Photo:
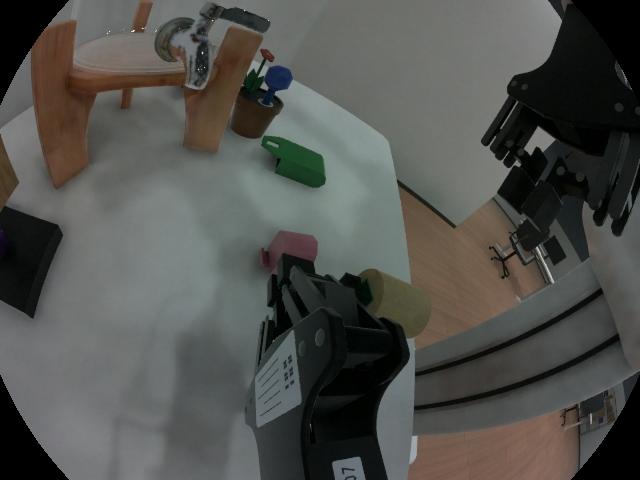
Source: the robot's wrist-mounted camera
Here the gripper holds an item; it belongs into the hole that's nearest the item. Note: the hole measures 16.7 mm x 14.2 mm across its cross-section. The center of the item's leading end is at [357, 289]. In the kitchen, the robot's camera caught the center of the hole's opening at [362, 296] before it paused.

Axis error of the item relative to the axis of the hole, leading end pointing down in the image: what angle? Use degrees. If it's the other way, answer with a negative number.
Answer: -2

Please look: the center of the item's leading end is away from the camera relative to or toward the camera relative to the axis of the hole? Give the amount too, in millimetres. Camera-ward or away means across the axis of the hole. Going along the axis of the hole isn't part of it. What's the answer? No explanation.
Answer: away, 4.6 mm
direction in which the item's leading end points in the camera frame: [0.89, 0.35, 0.29]
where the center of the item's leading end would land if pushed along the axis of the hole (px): [360, 290]
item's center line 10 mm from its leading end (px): [343, 285]
